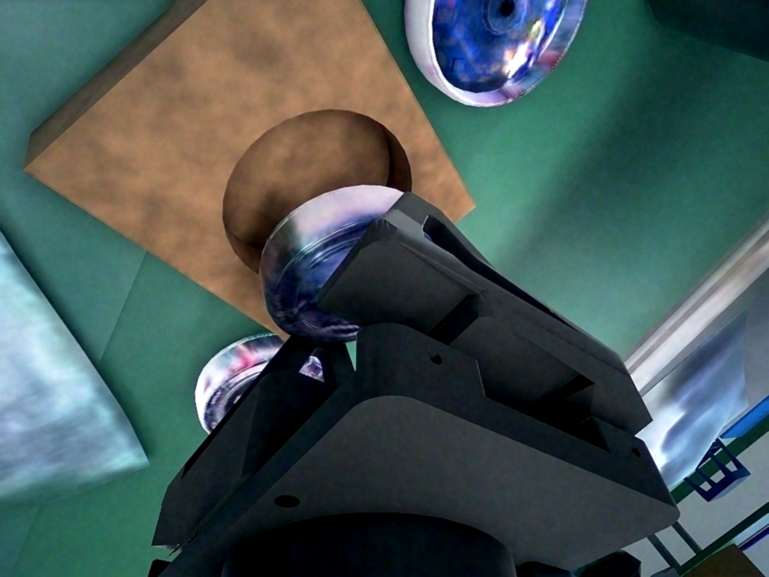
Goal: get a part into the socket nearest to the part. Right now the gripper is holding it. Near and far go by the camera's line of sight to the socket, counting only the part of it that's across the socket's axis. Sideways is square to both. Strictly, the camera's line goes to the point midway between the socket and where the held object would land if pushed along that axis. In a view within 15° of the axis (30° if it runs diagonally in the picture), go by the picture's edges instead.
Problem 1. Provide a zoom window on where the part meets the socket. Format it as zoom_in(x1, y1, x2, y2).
zoom_in(50, 50, 490, 490)
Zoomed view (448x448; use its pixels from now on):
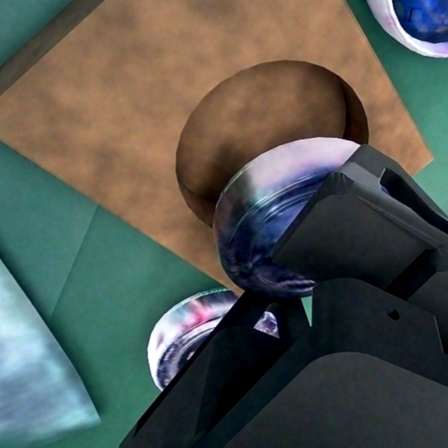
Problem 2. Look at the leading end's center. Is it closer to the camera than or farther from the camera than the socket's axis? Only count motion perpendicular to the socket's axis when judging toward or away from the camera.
farther
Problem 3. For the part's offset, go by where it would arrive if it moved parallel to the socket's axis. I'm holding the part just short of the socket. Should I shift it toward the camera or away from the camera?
I should shift it toward the camera.
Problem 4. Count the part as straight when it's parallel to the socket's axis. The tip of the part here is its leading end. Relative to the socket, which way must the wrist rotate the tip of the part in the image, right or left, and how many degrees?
Left, 8 degrees
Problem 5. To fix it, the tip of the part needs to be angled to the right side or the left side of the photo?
It needs to be angled to the left side.
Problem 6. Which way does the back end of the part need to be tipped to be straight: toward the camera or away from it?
The back end needs to be tipped toward the camera.
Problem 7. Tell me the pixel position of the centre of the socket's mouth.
[279, 160]
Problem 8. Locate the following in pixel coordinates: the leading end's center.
[304, 208]
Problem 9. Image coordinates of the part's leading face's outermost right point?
[384, 168]
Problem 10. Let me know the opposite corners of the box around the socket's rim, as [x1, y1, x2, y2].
[175, 60, 368, 239]
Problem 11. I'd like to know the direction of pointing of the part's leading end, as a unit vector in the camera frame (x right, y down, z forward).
[-0.32, -0.74, 0.59]
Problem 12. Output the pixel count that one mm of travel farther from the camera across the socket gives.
2.5
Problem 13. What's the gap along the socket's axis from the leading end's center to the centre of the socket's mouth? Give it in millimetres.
8 mm
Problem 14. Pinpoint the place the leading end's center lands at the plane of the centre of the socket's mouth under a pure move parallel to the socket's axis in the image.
[295, 195]
